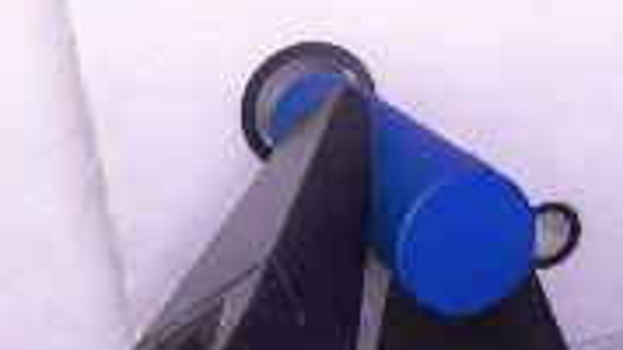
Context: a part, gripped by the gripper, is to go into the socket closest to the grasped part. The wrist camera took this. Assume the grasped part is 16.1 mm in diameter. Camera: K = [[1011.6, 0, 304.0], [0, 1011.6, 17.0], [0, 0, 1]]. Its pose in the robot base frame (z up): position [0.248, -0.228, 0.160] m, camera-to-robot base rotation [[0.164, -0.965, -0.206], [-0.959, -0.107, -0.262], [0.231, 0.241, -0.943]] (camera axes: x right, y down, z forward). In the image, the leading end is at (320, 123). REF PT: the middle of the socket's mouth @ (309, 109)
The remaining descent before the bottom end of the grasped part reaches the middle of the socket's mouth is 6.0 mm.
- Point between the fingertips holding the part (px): (379, 135)
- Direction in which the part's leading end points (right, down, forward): [-0.30, -0.16, 0.94]
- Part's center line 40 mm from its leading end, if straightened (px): (407, 244)
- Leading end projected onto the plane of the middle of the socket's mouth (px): (310, 110)
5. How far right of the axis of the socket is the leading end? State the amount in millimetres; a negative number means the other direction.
0
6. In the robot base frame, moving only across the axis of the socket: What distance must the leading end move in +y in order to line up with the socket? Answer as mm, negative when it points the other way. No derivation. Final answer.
0
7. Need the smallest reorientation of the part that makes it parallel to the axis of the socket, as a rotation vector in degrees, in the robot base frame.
[-3, -5, 0]
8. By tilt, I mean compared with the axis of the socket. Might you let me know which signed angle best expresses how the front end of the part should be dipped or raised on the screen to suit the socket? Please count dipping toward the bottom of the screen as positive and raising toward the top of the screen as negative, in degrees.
-5°
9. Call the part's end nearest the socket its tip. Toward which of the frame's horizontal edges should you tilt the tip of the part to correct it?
Toward the top edge
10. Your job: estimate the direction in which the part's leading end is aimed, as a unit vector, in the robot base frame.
[-0.09, 0.06, -0.99]
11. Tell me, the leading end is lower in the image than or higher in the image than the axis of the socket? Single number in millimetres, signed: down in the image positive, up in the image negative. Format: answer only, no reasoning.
0
